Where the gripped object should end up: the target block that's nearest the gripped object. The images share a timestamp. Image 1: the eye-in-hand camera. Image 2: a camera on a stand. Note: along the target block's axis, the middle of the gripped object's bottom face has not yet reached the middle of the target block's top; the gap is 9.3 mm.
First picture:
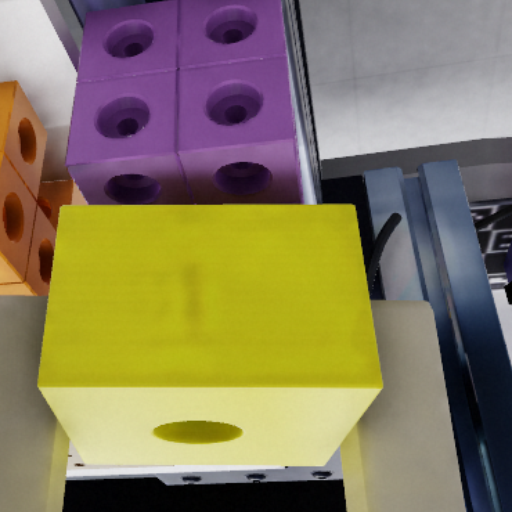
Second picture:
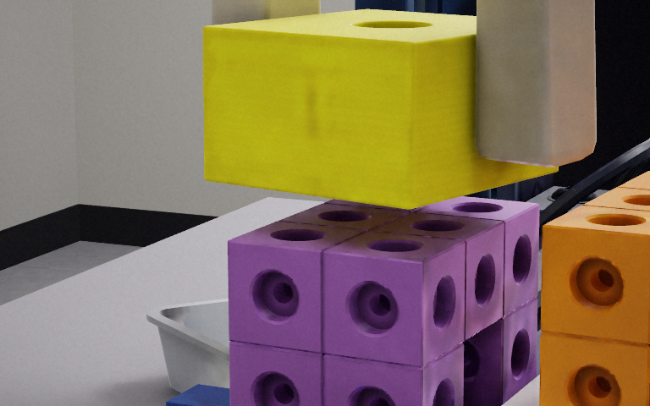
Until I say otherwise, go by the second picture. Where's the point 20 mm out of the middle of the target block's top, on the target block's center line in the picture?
(390, 121)

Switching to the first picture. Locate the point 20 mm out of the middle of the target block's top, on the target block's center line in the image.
(206, 329)

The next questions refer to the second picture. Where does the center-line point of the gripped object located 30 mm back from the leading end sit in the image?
(385, 23)

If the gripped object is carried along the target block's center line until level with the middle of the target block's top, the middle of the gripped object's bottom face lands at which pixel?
(384, 222)

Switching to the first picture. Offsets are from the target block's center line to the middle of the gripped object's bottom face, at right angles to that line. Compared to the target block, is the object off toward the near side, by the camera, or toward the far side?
Toward the near side, 2 mm.

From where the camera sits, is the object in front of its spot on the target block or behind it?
in front

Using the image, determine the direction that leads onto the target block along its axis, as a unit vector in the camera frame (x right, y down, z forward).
[0.01, -0.81, 0.59]

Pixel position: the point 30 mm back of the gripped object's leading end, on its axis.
(207, 433)

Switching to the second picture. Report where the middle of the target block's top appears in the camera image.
(390, 220)

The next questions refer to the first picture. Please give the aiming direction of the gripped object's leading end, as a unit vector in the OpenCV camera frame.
[0.01, -0.82, 0.58]

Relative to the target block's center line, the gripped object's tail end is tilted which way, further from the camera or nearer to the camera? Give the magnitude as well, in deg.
Further, 1 degree

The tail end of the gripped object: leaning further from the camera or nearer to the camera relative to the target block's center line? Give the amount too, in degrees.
Further, 1 degree

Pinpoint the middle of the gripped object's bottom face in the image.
(205, 272)

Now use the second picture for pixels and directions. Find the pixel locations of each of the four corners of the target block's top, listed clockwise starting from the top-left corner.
(224, 240), (362, 186), (542, 202), (424, 261)

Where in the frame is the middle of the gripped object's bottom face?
(384, 176)

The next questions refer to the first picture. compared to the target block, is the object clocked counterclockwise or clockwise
clockwise

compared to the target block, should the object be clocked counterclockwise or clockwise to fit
counterclockwise

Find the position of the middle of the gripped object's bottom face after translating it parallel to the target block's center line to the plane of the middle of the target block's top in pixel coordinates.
(204, 231)

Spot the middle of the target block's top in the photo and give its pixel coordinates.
(205, 236)

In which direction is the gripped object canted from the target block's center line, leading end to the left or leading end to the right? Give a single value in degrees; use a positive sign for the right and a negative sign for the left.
0

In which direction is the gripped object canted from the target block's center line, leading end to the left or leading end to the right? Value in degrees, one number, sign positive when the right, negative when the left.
0

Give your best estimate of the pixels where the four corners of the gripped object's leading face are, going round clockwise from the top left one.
(59, 203), (355, 203), (312, 323), (96, 322)
